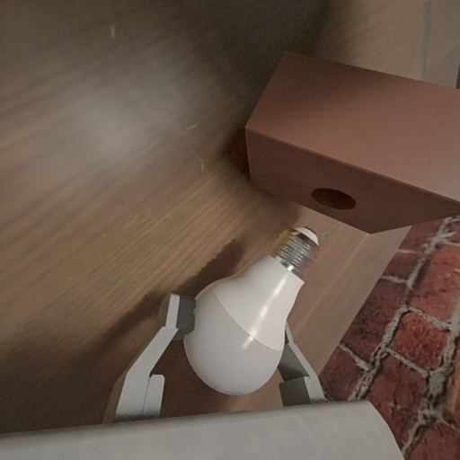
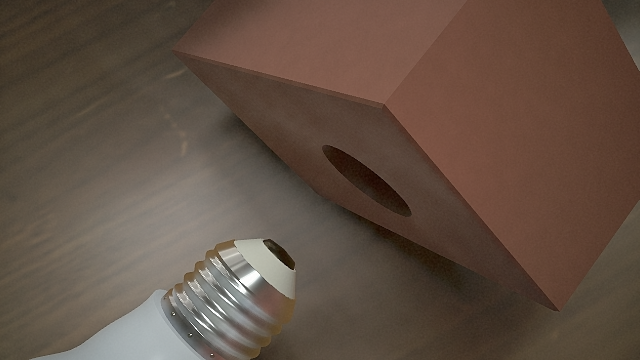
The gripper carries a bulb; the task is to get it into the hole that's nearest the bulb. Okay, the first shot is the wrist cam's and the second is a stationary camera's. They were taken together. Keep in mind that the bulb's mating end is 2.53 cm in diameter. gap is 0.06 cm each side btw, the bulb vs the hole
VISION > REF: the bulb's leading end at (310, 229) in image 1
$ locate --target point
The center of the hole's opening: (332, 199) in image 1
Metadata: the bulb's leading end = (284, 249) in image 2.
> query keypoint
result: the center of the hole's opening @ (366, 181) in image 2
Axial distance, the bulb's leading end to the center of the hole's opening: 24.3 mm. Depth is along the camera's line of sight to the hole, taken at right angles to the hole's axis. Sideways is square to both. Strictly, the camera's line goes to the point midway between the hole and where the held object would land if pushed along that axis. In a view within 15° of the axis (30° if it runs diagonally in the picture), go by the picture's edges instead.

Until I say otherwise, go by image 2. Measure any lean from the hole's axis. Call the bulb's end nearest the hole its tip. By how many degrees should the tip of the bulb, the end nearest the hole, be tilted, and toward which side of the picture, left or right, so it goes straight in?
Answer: 5° to the left
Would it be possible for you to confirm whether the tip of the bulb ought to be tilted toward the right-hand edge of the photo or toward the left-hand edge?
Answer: It ought to be tilted toward the left-hand edge.
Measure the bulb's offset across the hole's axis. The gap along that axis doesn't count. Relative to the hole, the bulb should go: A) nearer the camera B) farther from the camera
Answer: A
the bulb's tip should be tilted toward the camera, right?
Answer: no
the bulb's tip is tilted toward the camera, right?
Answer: yes
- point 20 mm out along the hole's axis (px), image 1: (318, 227)
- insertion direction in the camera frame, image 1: [0.46, -0.89, 0.06]
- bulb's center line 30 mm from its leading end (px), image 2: (195, 342)
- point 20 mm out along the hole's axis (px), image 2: (313, 247)
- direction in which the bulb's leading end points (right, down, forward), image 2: [0.69, -0.72, -0.01]
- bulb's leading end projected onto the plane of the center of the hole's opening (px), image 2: (348, 168)
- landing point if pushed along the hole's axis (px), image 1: (327, 194)
